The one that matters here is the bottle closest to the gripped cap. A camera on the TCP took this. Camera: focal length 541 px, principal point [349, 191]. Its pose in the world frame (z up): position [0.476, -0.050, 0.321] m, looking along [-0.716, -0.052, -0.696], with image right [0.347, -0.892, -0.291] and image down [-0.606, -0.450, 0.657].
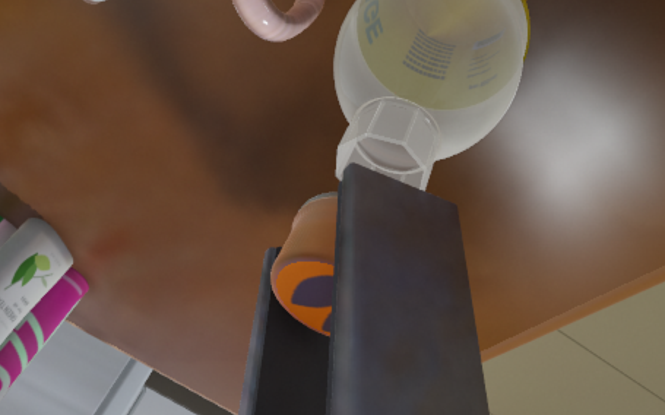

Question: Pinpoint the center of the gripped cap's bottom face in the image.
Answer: [357, 241]
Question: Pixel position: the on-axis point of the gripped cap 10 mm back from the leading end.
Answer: [344, 270]
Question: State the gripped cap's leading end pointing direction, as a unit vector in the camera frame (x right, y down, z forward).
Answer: [0.33, -0.64, 0.70]
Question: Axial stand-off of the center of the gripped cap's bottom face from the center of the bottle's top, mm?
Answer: 24.8 mm
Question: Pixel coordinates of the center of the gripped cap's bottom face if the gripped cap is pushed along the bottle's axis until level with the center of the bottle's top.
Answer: [381, 179]
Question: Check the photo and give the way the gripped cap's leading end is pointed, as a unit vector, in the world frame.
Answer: [0.00, -0.05, -1.00]
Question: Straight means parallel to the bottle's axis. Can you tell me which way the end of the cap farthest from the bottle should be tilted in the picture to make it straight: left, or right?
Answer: Right
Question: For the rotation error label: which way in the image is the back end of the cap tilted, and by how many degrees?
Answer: Left, 3°
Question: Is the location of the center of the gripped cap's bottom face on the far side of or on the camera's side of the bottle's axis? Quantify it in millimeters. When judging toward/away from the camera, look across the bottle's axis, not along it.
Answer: 2.0 mm to the far side
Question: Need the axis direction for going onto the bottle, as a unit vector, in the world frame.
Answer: [0.00, 0.00, -1.00]
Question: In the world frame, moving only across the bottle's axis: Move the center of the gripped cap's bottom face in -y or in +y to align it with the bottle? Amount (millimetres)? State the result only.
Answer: 1.2 mm +y
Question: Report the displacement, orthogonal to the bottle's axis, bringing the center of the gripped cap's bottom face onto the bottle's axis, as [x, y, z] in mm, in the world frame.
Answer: [1.8, 1.2, 0.0]
